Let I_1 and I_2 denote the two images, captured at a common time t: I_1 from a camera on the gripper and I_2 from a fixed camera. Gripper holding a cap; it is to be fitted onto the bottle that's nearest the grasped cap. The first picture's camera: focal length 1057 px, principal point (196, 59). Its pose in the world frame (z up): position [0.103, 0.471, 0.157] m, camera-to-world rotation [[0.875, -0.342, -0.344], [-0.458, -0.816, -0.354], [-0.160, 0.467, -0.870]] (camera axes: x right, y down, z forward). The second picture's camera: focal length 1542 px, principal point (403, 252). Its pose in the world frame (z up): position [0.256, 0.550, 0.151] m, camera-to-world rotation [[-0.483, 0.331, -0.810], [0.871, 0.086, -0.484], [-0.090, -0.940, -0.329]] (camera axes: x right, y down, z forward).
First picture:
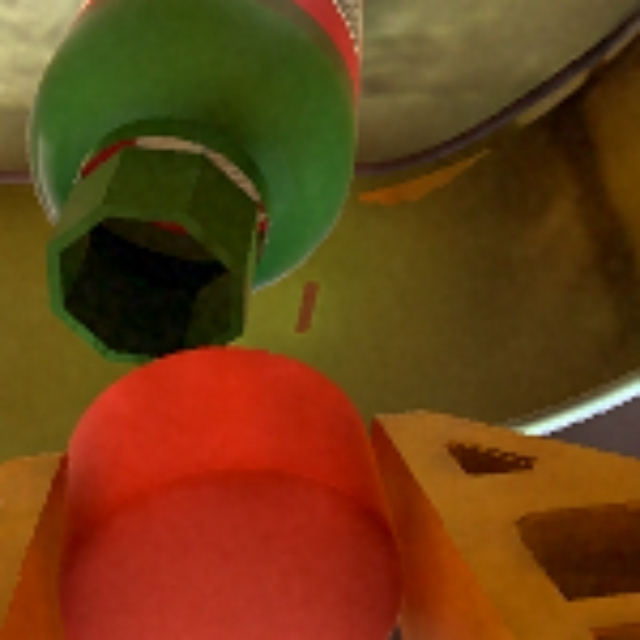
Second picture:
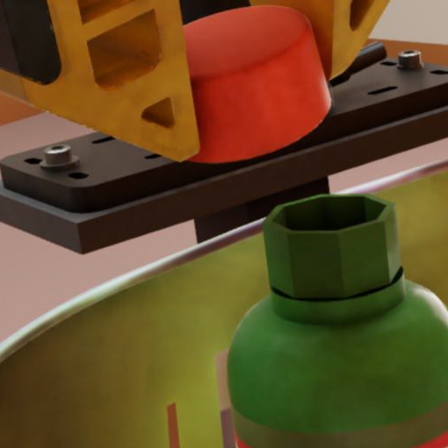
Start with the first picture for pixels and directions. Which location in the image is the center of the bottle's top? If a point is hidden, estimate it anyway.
(143, 291)
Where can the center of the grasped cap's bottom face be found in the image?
(218, 468)
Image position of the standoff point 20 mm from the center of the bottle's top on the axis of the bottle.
(96, 444)
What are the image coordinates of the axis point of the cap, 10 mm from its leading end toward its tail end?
(227, 560)
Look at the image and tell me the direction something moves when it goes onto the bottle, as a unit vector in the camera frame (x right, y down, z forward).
[0.16, -0.47, 0.87]
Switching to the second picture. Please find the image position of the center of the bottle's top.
(329, 212)
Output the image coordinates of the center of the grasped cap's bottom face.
(249, 122)
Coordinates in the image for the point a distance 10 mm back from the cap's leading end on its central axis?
(232, 66)
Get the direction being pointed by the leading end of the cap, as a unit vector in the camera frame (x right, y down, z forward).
[0.21, 0.84, 0.50]
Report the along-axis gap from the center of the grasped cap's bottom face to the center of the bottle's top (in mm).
16.7
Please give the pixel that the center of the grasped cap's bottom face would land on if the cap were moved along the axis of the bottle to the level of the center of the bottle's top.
(261, 221)
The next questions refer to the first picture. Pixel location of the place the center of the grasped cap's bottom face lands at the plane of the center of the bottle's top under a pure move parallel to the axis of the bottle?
(241, 337)
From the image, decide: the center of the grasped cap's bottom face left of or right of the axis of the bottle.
right
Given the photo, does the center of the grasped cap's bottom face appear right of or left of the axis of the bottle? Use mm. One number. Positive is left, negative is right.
-10.9
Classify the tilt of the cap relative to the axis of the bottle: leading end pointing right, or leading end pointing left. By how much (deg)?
11° left
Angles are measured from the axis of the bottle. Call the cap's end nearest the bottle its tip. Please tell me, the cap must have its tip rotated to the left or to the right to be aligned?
To the right.
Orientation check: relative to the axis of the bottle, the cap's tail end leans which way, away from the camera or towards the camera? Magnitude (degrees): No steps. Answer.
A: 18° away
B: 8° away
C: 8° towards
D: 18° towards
C
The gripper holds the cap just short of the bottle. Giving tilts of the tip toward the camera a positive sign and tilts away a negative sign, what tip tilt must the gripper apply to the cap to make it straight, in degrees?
+8°
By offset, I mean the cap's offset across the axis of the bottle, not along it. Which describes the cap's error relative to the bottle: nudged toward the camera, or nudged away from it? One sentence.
It's nudged away from the camera.
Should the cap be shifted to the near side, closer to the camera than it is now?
Yes
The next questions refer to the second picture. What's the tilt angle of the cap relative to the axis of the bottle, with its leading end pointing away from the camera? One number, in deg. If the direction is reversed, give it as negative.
11
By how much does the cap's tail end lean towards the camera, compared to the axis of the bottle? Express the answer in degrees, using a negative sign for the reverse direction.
11
